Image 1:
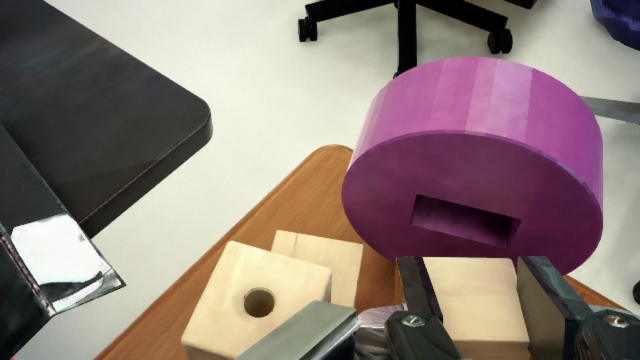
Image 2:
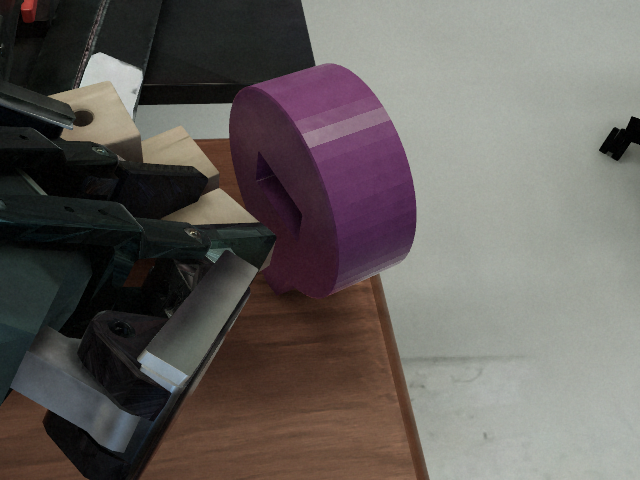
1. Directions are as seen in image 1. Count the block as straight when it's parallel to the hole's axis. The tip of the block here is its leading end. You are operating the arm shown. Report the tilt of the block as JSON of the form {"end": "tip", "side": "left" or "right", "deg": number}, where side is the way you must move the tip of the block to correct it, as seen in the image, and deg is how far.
{"end": "tip", "side": "right", "deg": 15}
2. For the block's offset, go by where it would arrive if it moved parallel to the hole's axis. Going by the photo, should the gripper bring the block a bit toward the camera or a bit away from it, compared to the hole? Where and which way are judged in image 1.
A bit toward the camera, 8 mm.
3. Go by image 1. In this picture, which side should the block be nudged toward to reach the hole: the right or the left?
It should be nudged toward the left.
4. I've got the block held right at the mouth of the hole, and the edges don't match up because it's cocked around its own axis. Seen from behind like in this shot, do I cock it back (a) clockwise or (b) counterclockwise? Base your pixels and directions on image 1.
a
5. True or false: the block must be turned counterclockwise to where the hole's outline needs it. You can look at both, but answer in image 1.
False
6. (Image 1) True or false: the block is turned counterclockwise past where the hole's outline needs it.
True
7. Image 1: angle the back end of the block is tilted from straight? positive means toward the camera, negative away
+9°
